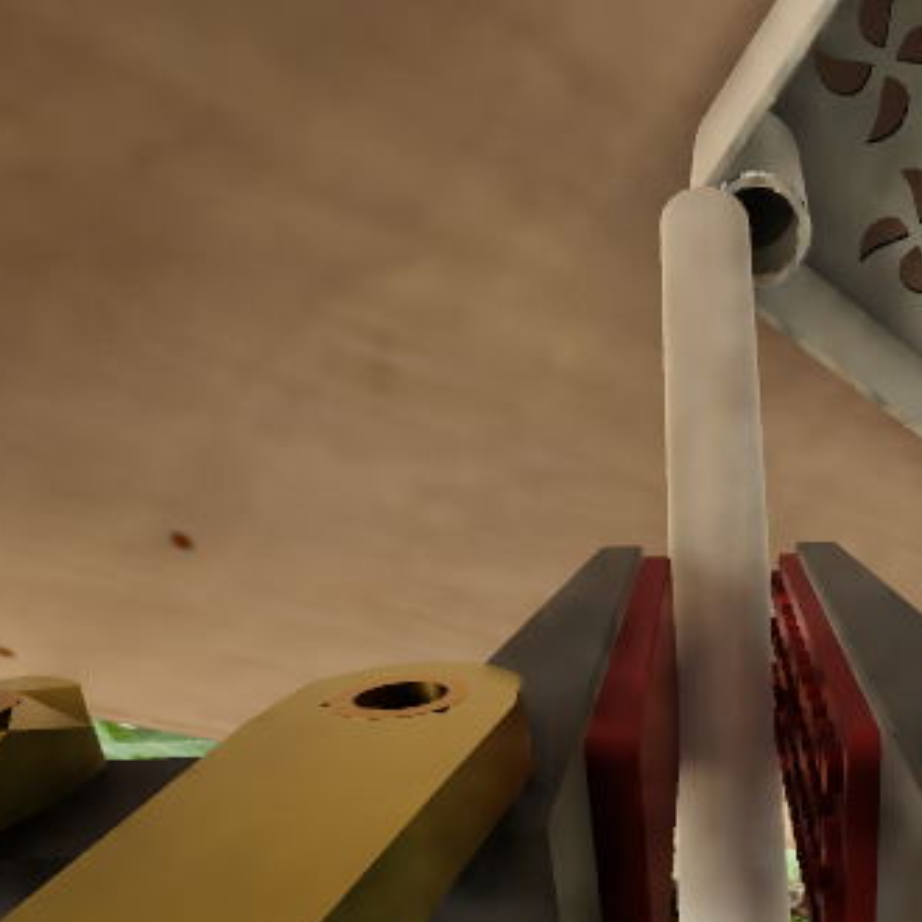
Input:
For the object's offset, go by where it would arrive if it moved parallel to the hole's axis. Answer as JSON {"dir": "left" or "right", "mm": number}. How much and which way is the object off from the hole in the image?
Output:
{"dir": "left", "mm": 7.2}
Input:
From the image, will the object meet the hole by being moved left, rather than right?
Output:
No
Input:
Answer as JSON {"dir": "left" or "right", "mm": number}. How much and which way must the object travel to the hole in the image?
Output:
{"dir": "right", "mm": 7.2}
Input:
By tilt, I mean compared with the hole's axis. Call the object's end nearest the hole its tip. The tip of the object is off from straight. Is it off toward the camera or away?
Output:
toward
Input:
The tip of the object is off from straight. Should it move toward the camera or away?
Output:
away
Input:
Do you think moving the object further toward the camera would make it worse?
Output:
Yes
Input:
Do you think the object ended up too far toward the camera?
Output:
Yes
